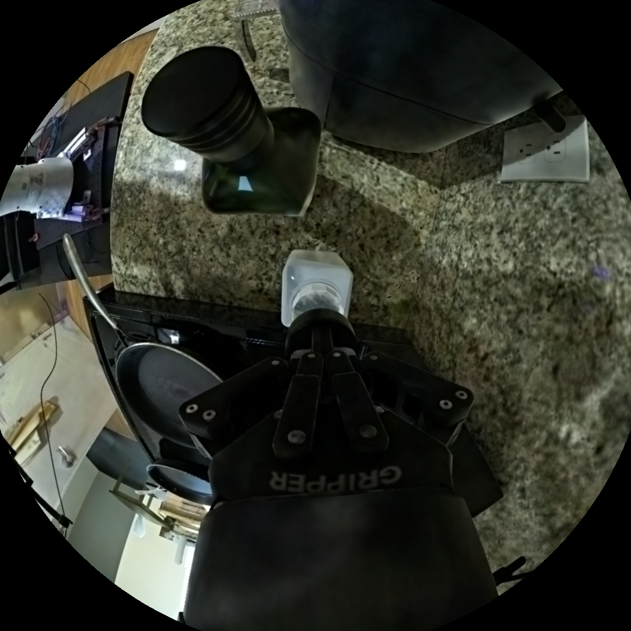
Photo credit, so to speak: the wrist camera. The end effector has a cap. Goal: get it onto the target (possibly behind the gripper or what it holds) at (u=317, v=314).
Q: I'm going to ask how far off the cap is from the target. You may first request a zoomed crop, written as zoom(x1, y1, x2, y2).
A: zoom(230, 240, 360, 370)
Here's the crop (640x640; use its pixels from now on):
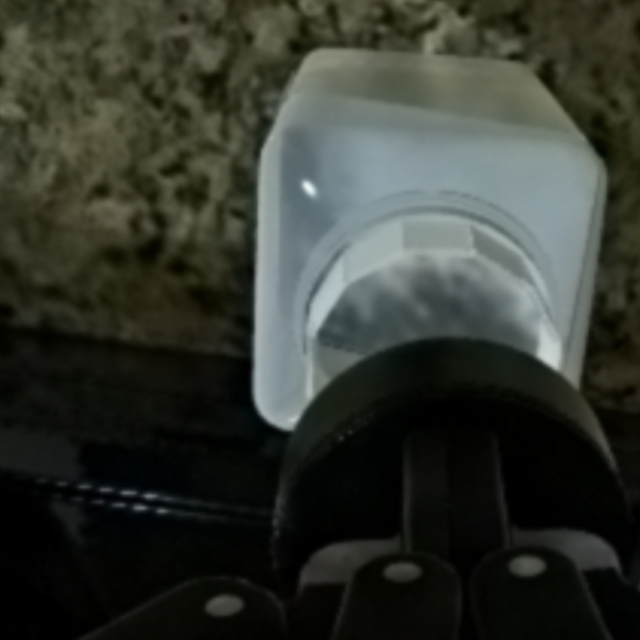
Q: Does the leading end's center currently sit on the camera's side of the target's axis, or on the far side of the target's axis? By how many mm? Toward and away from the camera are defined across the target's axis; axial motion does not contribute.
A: Far side, 7.5 mm
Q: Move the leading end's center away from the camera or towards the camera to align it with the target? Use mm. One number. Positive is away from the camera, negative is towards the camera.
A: -7.5
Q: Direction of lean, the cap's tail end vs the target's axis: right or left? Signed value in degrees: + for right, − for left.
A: 1
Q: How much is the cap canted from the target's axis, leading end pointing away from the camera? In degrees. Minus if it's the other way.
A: 0
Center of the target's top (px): (432, 370)
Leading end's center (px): (445, 487)
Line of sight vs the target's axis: 25 degrees
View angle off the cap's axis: 31 degrees
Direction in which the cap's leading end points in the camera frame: [-0.05, -0.42, 0.91]
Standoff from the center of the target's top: 31.0 mm
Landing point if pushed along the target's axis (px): (436, 405)
